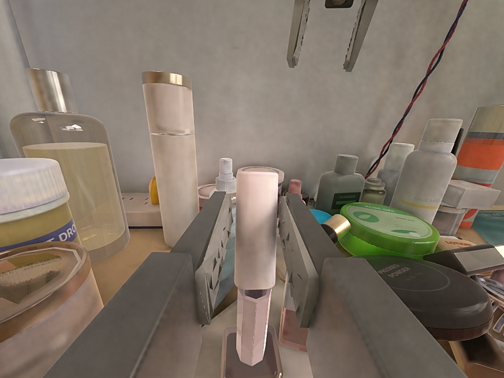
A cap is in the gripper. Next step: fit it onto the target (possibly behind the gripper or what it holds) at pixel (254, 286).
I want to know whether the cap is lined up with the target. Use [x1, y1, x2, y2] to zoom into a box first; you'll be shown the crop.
[160, 160, 360, 360]
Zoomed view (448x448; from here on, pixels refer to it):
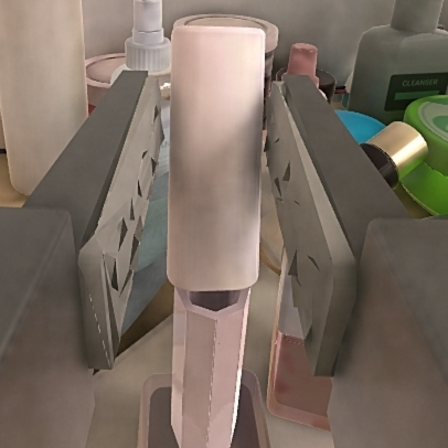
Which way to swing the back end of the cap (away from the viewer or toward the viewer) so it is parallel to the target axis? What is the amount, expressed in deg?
Toward, 17 degrees
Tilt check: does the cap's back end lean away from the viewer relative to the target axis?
Yes
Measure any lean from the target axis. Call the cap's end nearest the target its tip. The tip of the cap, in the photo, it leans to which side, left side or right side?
right
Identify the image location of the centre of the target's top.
(212, 284)
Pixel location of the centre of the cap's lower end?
(211, 265)
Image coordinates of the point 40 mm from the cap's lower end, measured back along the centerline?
(216, 48)
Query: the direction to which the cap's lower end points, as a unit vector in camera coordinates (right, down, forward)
[-0.02, 1.00, 0.04]
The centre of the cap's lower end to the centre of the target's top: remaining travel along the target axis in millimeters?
4.1 mm
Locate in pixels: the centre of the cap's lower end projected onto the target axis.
(214, 267)
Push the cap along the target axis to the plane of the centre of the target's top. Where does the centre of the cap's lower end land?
(210, 283)
